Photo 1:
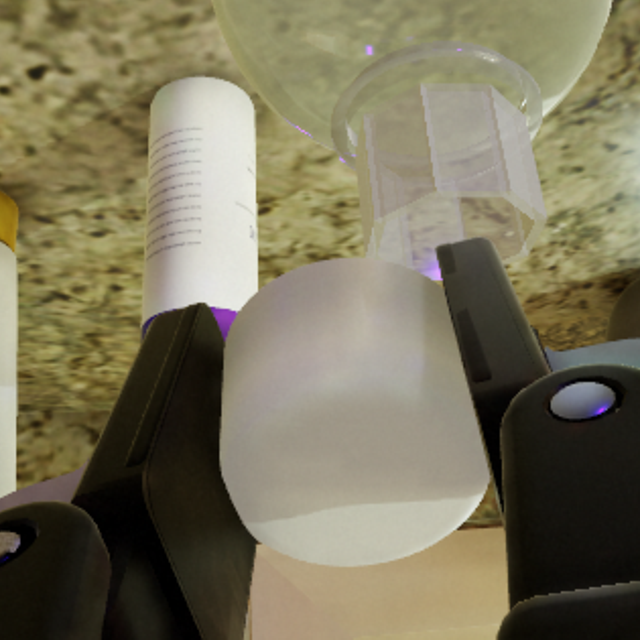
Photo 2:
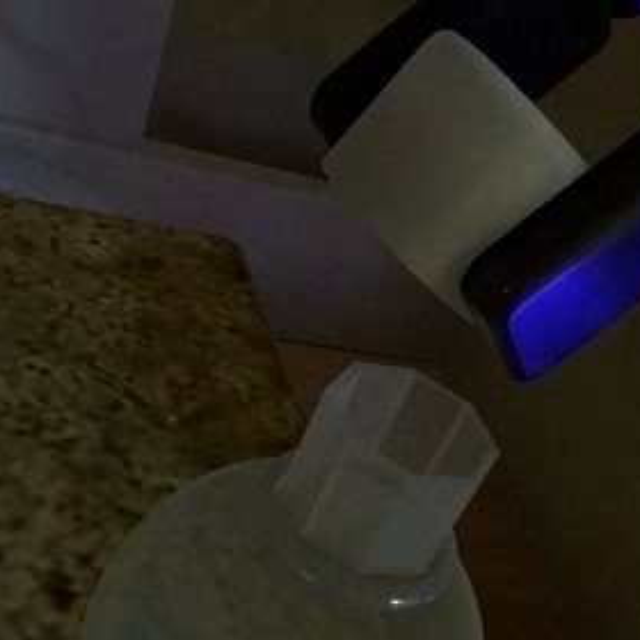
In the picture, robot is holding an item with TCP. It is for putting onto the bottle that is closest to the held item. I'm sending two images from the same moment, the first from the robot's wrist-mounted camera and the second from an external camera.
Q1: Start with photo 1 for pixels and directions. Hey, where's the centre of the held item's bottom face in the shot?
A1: [348, 356]
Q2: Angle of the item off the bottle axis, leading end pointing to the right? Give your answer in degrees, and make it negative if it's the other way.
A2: -1
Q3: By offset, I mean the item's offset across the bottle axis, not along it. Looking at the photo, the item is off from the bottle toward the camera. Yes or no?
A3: Yes
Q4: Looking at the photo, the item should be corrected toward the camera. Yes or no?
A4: No
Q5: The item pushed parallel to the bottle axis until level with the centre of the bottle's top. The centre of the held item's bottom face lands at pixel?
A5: [339, 249]
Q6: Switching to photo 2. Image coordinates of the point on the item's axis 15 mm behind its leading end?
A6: [503, 145]
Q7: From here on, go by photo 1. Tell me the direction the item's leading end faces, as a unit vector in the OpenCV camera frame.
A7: [-0.10, -0.56, 0.82]
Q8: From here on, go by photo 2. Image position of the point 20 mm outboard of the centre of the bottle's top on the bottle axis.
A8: [493, 280]
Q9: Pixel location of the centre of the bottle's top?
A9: [414, 421]
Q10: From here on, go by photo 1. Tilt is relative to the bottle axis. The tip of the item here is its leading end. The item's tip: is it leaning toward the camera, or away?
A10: away
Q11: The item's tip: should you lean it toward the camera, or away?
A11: toward
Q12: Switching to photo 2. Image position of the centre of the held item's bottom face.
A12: [409, 248]
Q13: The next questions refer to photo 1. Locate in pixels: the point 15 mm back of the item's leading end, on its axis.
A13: [356, 455]
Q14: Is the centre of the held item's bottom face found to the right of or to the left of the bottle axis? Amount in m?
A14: left, 0.0142 m
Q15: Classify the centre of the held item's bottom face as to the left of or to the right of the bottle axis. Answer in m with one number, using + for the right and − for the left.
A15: -0.0142
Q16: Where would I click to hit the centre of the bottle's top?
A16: [455, 239]
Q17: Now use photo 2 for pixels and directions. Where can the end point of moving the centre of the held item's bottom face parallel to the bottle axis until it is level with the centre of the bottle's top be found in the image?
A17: [363, 345]
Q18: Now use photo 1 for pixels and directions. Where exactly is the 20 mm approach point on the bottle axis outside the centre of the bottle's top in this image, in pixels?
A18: [480, 392]
